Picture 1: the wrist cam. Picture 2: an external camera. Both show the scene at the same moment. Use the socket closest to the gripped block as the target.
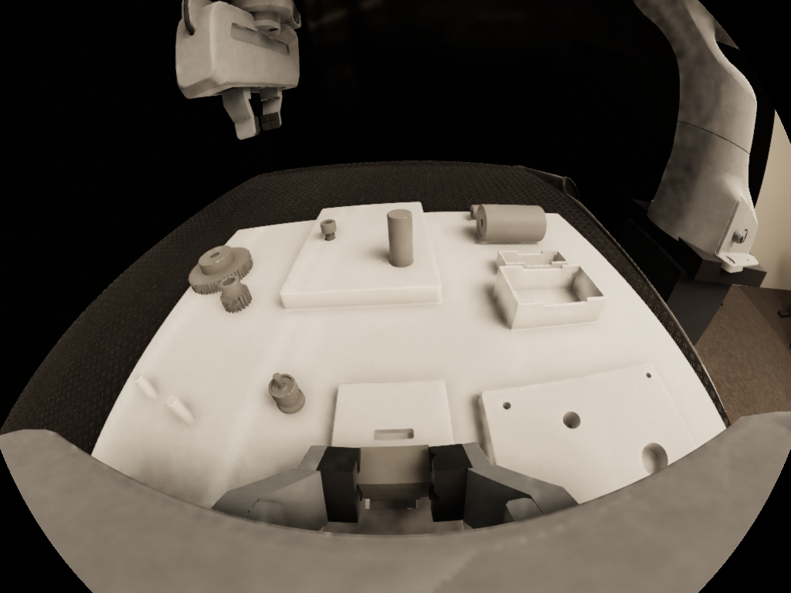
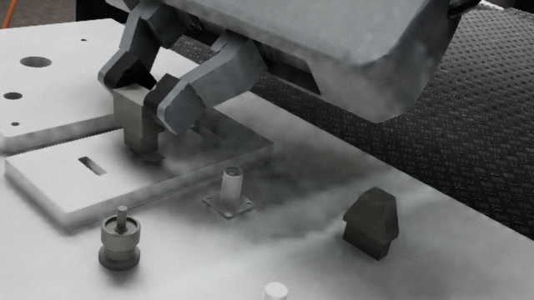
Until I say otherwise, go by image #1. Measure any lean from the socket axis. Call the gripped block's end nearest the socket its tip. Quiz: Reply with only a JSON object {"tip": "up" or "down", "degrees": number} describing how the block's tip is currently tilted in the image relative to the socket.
{"tip": "down", "degrees": 4.2}
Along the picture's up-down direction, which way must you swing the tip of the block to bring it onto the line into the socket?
Upward
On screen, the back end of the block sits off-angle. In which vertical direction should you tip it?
Down
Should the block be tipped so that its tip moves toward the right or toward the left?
Its tip should move toward the right.
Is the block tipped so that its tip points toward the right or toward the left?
Its tip points toward the left.
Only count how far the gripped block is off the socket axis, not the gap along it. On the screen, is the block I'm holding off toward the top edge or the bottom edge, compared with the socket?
top
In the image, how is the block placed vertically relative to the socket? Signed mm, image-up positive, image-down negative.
+1.8 mm
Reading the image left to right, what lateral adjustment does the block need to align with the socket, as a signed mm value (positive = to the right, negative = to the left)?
-2.1 mm
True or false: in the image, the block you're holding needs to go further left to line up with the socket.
True
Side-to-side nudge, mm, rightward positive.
-2.1 mm
